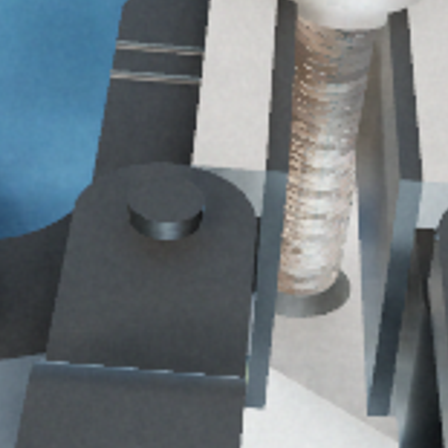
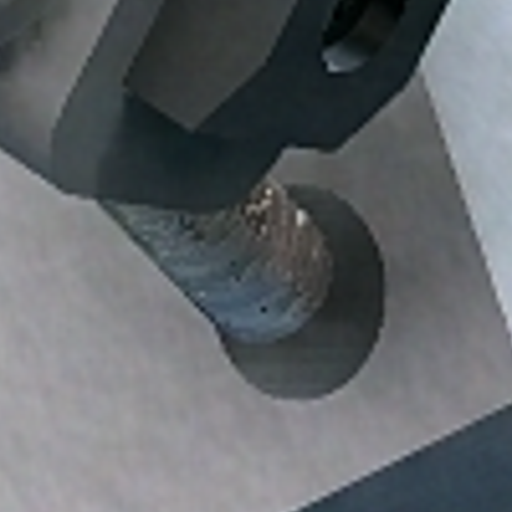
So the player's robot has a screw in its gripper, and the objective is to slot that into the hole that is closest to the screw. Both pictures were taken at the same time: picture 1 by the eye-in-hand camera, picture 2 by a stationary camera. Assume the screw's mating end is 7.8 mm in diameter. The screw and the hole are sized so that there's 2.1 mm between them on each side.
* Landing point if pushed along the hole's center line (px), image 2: (292, 282)
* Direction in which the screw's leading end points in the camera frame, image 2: [0.33, 0.38, 0.87]
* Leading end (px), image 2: (270, 281)
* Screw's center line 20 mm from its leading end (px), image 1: (317, 154)
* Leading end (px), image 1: (300, 267)
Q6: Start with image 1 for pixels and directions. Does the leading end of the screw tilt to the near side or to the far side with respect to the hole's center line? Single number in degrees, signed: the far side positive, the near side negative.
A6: 25
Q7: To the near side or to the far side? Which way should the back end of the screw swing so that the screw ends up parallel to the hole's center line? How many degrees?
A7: 25 degrees to the far side
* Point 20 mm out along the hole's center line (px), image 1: (316, 106)
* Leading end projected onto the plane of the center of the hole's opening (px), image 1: (297, 284)
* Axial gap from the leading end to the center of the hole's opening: 2 mm
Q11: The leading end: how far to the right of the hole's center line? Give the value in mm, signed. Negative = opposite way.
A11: 1
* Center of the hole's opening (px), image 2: (298, 293)
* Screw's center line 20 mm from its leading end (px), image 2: (142, 144)
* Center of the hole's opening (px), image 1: (290, 282)
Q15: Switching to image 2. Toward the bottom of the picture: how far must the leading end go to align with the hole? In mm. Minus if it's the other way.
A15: 1
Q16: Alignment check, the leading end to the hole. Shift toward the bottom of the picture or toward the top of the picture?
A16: Down
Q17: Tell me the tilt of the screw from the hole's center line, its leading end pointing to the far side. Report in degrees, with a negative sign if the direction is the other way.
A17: 14
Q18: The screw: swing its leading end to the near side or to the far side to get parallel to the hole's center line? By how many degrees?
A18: 14 degrees to the near side
